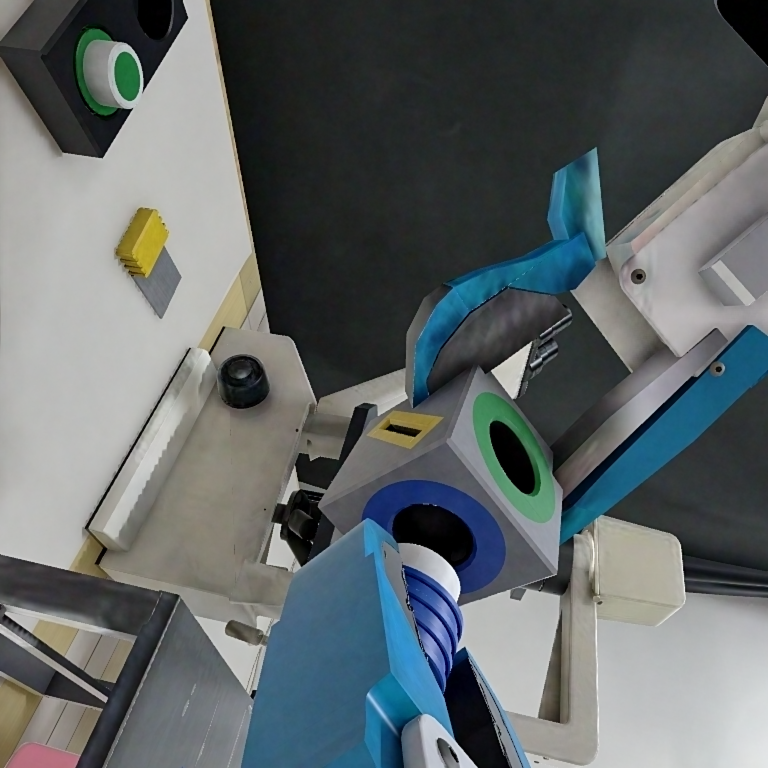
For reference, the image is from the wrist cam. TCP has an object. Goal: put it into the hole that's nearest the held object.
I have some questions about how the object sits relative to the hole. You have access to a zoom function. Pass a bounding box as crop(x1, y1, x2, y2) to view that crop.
crop(350, 480, 500, 630)
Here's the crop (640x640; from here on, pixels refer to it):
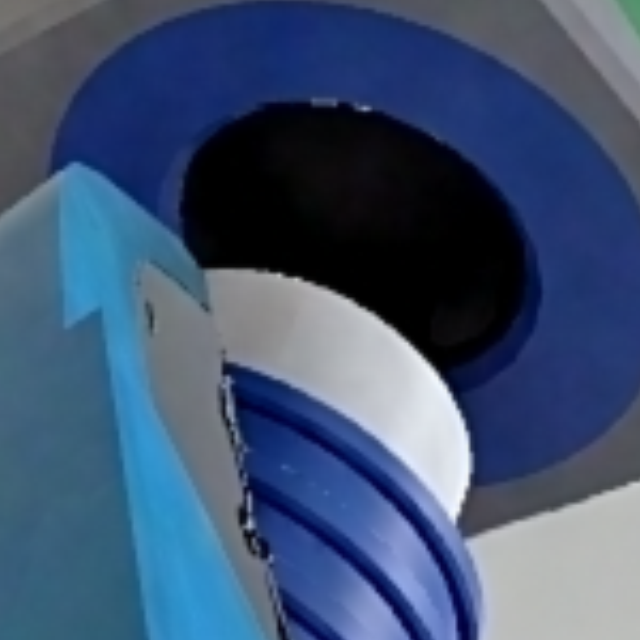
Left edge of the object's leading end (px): (120, 328)
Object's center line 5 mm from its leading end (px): (272, 449)
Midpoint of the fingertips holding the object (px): (183, 611)
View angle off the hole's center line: 45°
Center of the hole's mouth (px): (345, 256)
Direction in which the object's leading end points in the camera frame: [0.37, -0.47, 0.80]
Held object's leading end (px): (290, 405)
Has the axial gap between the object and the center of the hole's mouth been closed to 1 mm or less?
No
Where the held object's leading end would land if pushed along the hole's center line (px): (343, 252)
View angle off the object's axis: 51°
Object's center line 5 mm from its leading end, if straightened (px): (275, 449)
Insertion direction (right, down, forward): [0.30, -0.46, 0.84]
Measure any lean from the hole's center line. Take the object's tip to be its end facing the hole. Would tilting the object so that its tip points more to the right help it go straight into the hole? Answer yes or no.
no
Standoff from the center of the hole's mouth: 19.0 mm
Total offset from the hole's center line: 0.5 mm
